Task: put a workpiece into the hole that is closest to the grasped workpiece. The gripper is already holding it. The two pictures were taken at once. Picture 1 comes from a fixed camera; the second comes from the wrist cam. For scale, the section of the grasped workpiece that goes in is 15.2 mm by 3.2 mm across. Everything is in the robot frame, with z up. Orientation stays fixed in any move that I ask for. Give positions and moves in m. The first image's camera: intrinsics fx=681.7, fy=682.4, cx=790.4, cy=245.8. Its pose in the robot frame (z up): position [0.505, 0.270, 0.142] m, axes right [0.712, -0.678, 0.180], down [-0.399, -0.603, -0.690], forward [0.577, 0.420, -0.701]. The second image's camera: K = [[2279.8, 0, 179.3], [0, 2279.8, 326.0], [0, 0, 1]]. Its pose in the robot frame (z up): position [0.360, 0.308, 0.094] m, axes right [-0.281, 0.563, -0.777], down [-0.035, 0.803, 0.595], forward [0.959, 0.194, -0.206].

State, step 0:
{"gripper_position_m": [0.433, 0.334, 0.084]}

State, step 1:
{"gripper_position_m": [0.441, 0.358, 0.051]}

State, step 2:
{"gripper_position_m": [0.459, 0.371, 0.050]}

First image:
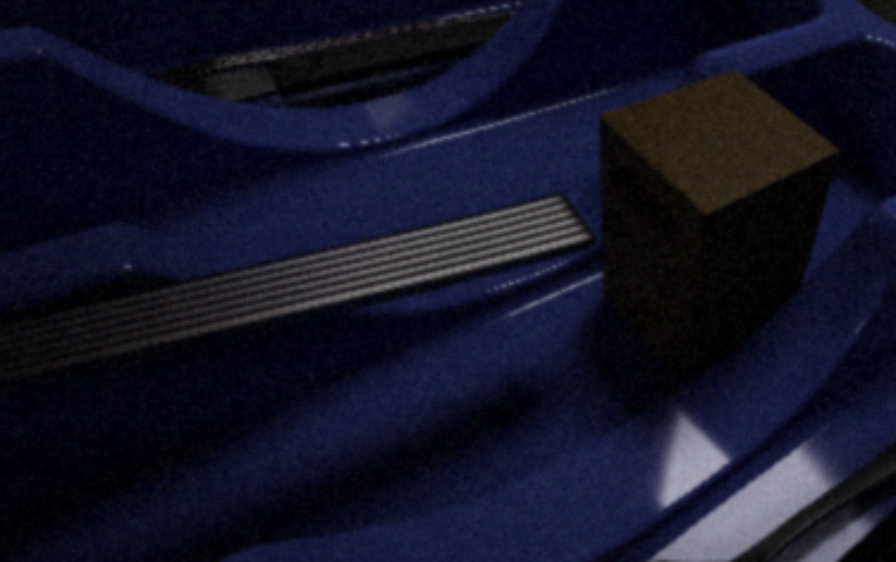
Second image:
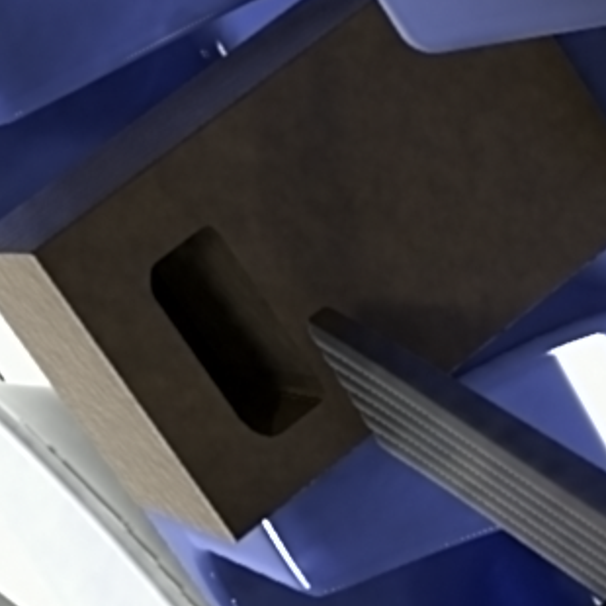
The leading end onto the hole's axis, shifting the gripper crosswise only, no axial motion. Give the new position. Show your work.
Now at [0.459, 0.371, 0.050]
Move by [0.000, -0.008, 0.004]
x: 0.459 + 0.000 = 0.459
y: 0.371 - 0.008 = 0.363
z: 0.050 + 0.004 = 0.054
Answer: [0.459, 0.363, 0.054]
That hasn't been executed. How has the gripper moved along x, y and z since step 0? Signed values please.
[0.026, 0.037, -0.034]
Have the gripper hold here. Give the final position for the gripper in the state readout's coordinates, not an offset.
[0.459, 0.371, 0.050]
